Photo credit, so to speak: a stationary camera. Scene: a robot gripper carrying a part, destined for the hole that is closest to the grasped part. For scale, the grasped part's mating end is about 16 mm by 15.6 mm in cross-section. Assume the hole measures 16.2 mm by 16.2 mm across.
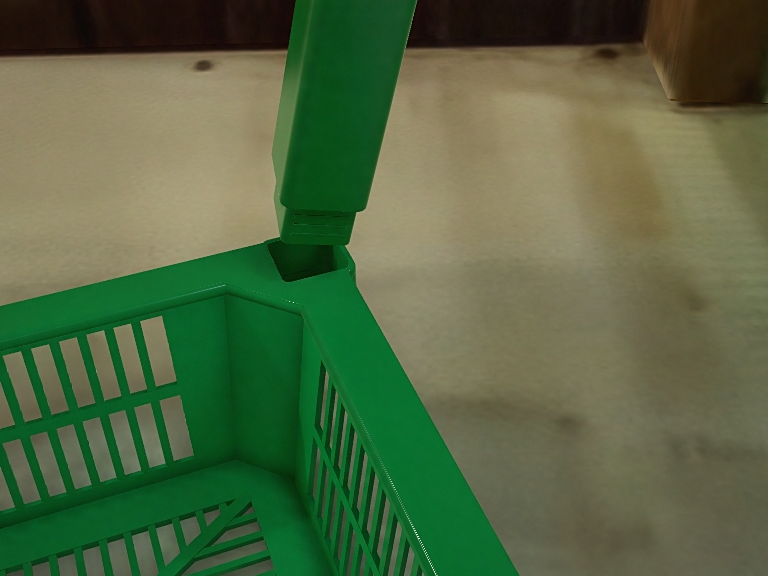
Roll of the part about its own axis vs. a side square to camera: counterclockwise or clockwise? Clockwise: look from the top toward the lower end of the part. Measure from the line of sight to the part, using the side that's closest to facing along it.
Counterclockwise

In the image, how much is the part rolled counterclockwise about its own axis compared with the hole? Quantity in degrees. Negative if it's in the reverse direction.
-10

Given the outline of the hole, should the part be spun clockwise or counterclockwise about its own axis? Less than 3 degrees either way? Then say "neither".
Counterclockwise

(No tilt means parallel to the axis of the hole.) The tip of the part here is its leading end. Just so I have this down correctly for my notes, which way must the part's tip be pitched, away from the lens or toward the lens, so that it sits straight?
Toward

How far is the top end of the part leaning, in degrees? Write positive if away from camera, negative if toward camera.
-4°

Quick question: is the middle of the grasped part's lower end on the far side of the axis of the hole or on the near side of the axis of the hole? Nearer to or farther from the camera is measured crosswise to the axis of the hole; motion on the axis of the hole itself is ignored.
Near side
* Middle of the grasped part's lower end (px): (311, 222)
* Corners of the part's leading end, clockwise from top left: (273, 199), (339, 202), (350, 246), (280, 244)
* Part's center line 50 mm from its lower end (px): (351, 23)
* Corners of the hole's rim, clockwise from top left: (265, 243), (329, 228), (350, 266), (284, 283)
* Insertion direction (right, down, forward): [0.02, 0.77, 0.64]
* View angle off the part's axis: 51 degrees
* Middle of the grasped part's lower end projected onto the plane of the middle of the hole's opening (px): (315, 267)
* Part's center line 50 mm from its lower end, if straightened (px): (293, 13)
